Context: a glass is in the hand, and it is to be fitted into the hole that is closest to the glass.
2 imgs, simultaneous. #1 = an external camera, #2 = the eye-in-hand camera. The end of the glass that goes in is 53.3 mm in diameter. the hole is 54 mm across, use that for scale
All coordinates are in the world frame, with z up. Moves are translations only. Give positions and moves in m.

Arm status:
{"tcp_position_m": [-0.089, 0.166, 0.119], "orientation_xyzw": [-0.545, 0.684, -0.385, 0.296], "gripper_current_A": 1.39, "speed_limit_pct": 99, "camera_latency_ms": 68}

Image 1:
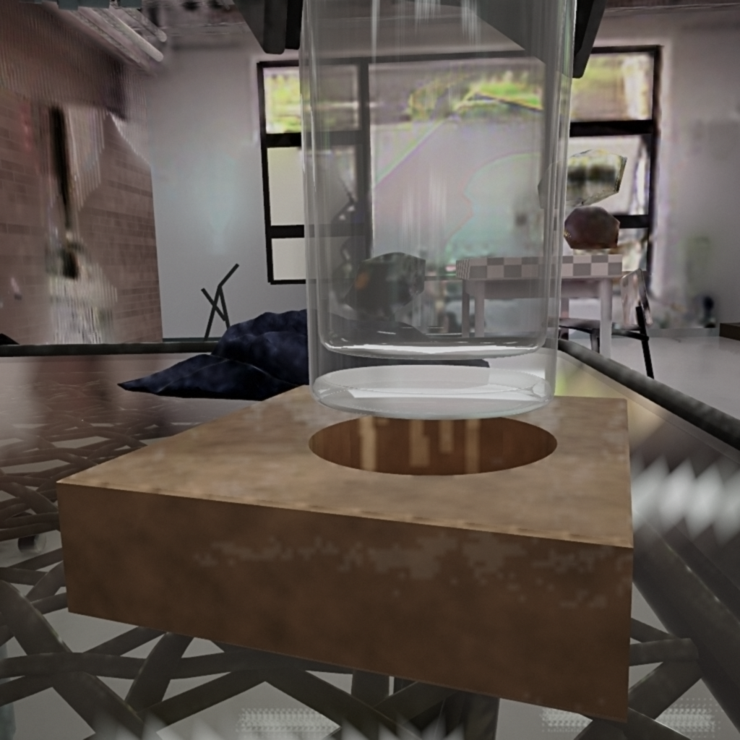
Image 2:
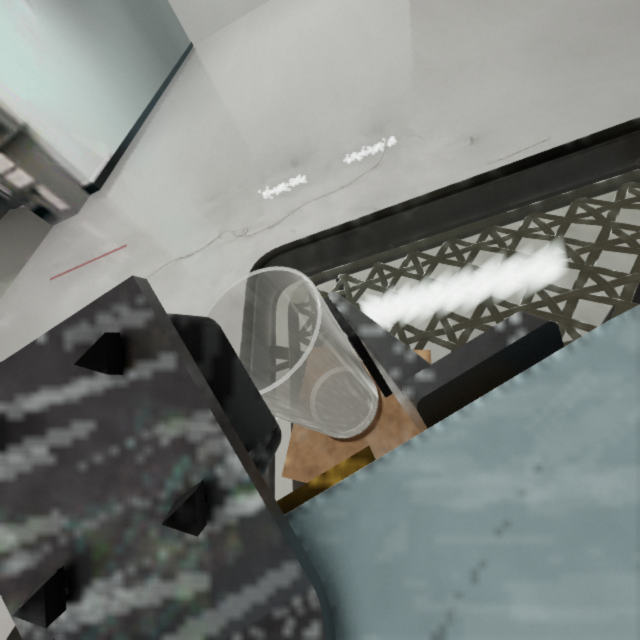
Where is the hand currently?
[-0.089, 0.166, 0.119]
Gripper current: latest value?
1.39 A
